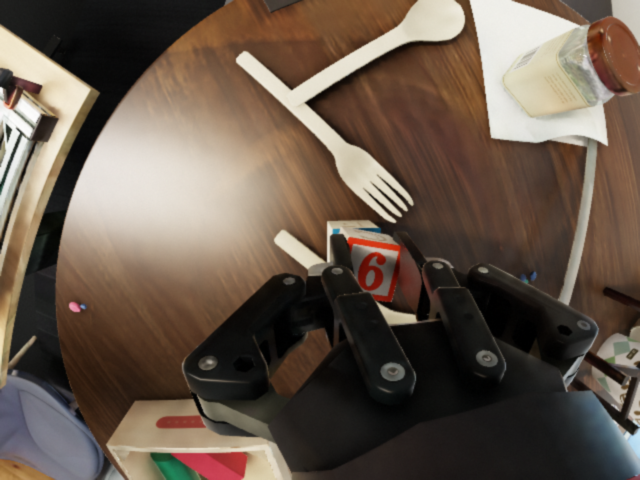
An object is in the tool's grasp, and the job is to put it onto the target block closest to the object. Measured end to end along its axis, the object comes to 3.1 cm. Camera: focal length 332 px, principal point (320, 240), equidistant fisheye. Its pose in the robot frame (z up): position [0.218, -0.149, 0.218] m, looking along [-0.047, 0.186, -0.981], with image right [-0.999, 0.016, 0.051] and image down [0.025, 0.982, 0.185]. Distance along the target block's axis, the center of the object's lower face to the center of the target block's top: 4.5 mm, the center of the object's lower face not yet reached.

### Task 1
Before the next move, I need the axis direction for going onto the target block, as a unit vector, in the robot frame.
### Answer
[0.00, 0.00, -1.00]
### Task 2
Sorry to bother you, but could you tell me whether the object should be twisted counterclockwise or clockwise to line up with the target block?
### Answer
Counterclockwise
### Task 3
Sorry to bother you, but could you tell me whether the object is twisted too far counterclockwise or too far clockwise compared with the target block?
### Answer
Clockwise
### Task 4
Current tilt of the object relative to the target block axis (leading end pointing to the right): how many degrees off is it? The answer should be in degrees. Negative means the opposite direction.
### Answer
0
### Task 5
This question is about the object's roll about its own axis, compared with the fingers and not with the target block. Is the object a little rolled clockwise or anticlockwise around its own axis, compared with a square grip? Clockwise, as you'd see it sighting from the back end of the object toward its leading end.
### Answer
Clockwise
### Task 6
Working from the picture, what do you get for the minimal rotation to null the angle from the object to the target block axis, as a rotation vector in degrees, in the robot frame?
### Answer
[1, 0, 0]
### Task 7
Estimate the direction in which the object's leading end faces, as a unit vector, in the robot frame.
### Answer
[-0.01, -0.02, -1.00]
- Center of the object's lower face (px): (359, 255)
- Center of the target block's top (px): (356, 252)
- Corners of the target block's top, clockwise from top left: (330, 228), (381, 227), (380, 274), (331, 276)
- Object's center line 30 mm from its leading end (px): (369, 270)
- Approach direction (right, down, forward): [-0.05, -0.19, 0.98]
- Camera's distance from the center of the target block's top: 19.4 cm
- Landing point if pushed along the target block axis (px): (358, 253)
